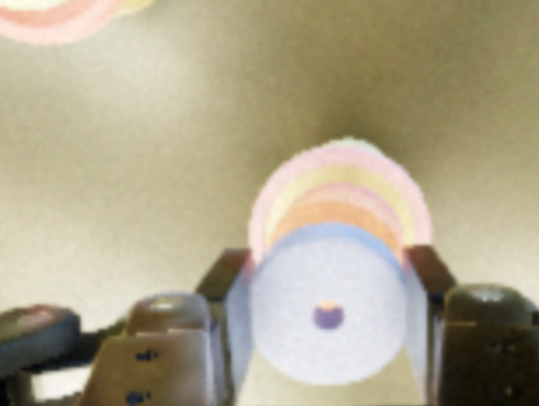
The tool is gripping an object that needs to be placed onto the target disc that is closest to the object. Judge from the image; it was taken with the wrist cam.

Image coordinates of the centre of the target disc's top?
(334, 269)
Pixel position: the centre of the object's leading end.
(328, 295)
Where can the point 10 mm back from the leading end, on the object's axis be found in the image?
(328, 314)
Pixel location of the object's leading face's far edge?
(320, 362)
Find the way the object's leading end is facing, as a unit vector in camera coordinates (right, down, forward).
[0.02, -0.40, 0.91]
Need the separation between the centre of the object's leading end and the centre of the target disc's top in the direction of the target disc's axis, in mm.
15.6 mm
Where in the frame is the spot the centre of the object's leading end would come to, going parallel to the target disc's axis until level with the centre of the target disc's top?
(332, 269)
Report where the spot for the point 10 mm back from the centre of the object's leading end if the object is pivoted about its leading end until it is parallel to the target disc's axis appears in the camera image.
(325, 314)
